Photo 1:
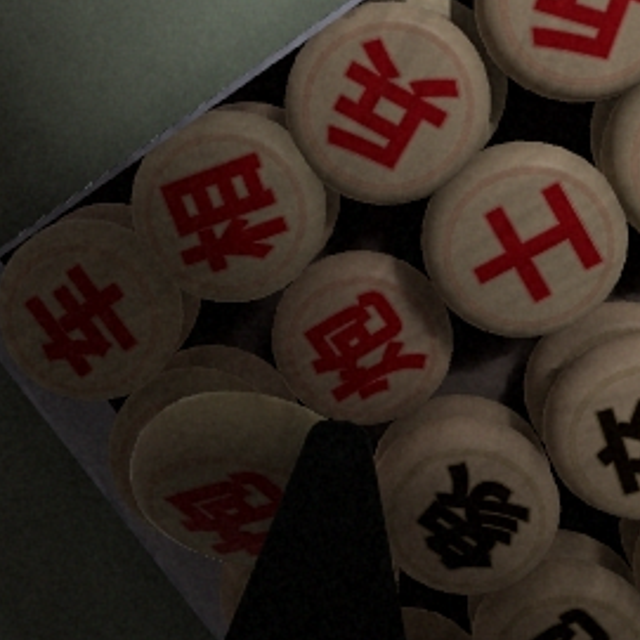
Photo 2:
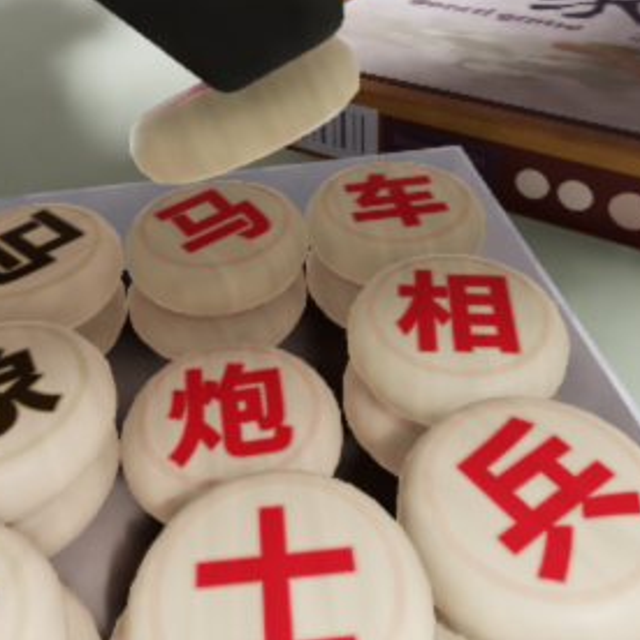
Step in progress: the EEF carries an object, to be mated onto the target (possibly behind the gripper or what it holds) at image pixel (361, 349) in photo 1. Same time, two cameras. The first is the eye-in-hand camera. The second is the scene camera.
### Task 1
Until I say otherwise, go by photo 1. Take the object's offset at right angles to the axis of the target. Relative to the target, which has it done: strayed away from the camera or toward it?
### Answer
away

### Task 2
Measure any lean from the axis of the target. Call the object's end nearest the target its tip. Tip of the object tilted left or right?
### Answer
Right

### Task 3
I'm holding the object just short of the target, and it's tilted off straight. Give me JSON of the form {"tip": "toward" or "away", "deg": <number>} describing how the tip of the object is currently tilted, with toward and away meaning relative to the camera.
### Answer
{"tip": "toward", "deg": 28}

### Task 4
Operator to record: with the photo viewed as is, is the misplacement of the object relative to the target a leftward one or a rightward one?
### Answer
Leftward
